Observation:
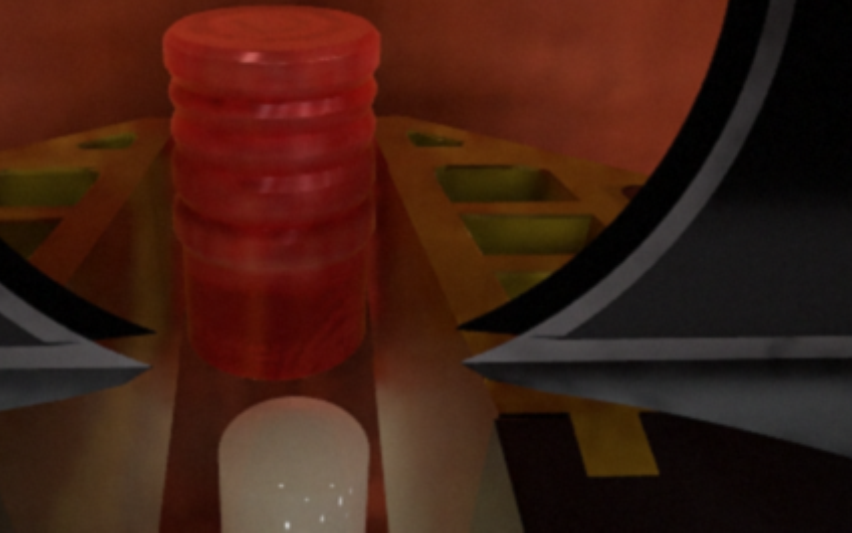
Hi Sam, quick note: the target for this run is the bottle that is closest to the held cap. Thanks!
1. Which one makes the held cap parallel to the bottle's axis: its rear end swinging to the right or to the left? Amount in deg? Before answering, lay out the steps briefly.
Lower end at [277, 329]
30 mm back along its center line: [273, 85]
If it were straight, that would be at [276, 91]
The difference has a component of 3.5 px to the left
At about 9.58 px/mm, that's 3.5 / 9.58 = 0.4 mm
Its rear end leans asin(0.4 / 30) = 1° that way, so its lower end points to the right
Answer: right, 1°
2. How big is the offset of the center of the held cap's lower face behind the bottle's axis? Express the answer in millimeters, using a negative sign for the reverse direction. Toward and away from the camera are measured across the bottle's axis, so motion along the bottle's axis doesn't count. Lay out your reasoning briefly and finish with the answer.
Lower end at [277, 329], bottle at [294, 447]
Gap along the axis ≈ 15.5 mm
Pushed straight on, it lands at [277, 430]
Its miss has a component of 16.7 px away from the viewer
Scale that way ≈ 5.96 px/mm
Offset = 16.7 / 5.96 = 2.8 mm
Answer: 2.8
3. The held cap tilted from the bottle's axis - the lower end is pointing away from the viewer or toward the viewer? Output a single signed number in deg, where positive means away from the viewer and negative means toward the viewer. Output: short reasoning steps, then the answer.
Lower end at [277, 329]
30 mm back along its center line: [273, 85]
If it were straight, that would be at [276, 91]
The difference has a component of 6.9 px away from the viewer
At about 3.44 px/mm, that's 6.9 / 3.44 = 2.0 mm
Its rear end leans asin(2.0 / 30) = 4° that way, so its lower end points toward the viewer
Answer: -4
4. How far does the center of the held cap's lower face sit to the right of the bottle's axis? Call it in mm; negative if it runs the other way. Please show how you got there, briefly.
Lower end at [277, 329], bottle at [294, 447]
Gap along the axis ≈ 15.5 mm
Pushed straight on, it lands at [277, 430]
Its miss has a component of 16.3 px to the left
Scale that way ≈ 8.09 px/mm
Offset = 16.3 / 8.09 = 2.0 mm
Answer: -2.0
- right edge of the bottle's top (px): [369, 445]
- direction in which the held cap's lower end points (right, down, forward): [-0.01, 0.94, 0.34]
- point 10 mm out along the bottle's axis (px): [294, 382]
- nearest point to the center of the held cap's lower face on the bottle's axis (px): [294, 344]
